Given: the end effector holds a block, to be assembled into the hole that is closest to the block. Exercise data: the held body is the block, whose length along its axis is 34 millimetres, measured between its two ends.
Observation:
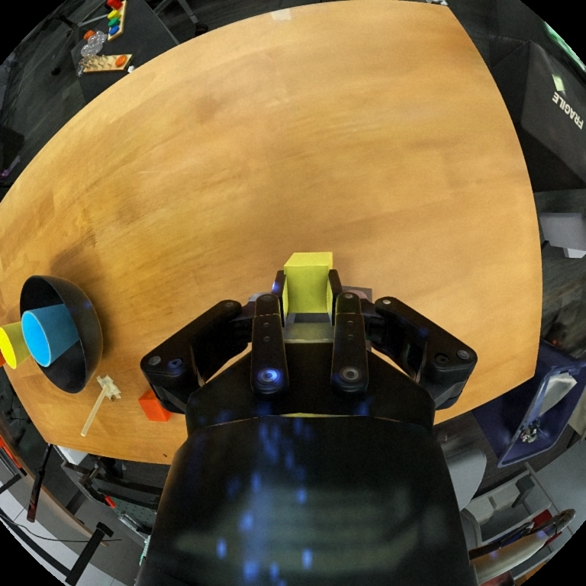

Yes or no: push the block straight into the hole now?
No. Swing the block's tail end 18° nearer to the camera, pivoting on its leading end. Then push it straight in.
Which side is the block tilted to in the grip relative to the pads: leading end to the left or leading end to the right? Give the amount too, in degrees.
0°
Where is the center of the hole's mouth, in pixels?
[311, 307]
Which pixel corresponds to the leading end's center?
[310, 303]
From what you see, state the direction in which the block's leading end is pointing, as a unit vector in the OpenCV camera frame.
[0.05, 0.90, 0.44]
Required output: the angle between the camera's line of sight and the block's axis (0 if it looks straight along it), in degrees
61°
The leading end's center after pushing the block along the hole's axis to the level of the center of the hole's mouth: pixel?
[310, 307]
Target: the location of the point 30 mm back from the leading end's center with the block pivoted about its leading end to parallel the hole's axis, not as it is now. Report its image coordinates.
[309, 270]
